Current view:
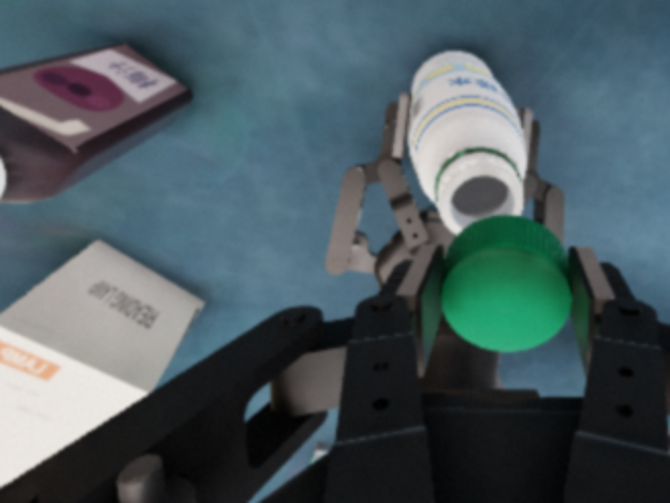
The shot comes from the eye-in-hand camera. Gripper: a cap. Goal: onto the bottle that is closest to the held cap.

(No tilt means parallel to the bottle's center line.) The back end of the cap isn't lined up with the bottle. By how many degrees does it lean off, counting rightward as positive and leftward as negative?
-10°
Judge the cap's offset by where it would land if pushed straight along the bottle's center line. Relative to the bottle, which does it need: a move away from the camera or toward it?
toward
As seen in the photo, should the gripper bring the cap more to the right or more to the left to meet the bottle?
It should bring it more to the left.
